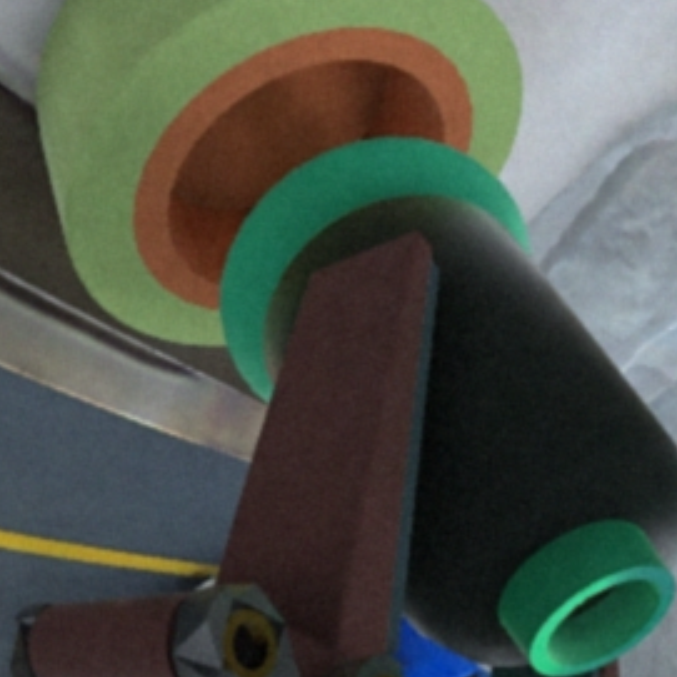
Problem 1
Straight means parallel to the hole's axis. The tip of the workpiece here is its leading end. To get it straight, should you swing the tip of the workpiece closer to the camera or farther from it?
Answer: closer
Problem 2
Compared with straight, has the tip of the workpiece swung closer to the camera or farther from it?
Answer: farther
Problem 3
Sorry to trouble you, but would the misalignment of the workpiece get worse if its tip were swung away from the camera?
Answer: Yes
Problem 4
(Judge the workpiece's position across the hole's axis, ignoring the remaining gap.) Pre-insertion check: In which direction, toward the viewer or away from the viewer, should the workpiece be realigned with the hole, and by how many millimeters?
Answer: Toward the viewer, 4.1 mm
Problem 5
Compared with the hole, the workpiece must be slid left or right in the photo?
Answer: Left
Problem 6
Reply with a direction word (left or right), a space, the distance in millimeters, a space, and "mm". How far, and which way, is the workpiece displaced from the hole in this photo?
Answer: right 1.2 mm
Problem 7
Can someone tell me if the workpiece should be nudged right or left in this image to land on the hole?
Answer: It should be nudged left.
